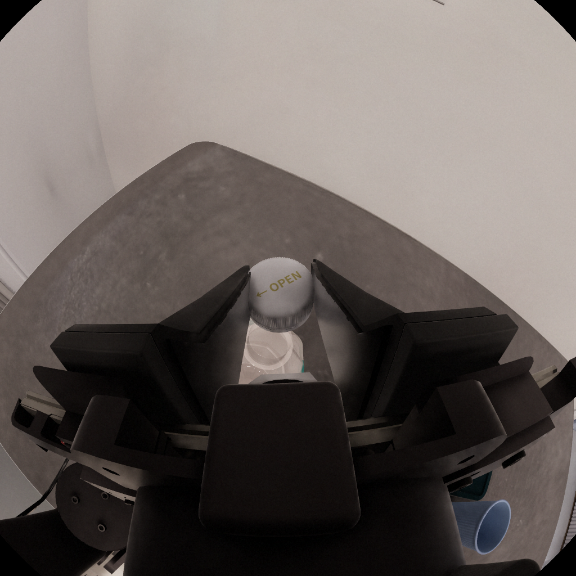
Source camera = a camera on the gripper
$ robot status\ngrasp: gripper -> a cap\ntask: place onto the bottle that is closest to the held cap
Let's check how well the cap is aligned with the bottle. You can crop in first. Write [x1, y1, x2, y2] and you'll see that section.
[230, 270, 350, 390]
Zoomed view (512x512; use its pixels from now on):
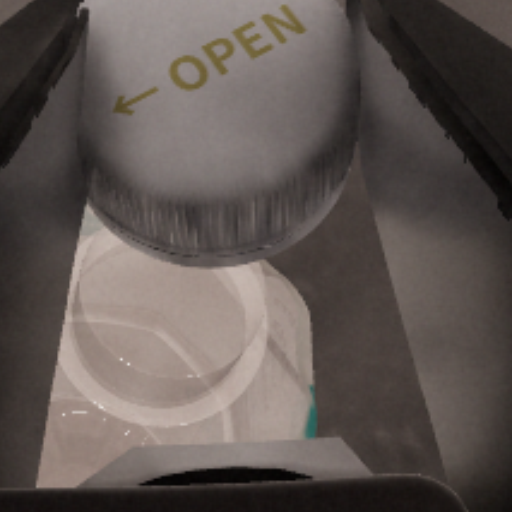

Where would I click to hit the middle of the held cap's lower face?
(212, 139)

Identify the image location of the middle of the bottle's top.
(174, 286)

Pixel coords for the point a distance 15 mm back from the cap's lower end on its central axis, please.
(205, 61)

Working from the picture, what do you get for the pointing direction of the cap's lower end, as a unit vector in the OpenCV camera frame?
[0.02, 0.54, 0.84]

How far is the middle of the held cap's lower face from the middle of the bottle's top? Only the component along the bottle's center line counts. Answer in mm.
31 mm

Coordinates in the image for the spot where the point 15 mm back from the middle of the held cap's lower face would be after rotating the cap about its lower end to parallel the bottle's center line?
(240, 68)

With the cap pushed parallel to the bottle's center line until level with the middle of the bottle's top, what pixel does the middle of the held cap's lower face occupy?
(170, 246)

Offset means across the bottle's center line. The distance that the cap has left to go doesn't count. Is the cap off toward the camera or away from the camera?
away from the camera

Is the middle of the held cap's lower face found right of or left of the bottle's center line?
left

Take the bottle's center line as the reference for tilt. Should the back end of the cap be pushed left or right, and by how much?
Right, 13°

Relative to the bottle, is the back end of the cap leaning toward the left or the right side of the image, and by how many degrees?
Toward the left side, 13 degrees
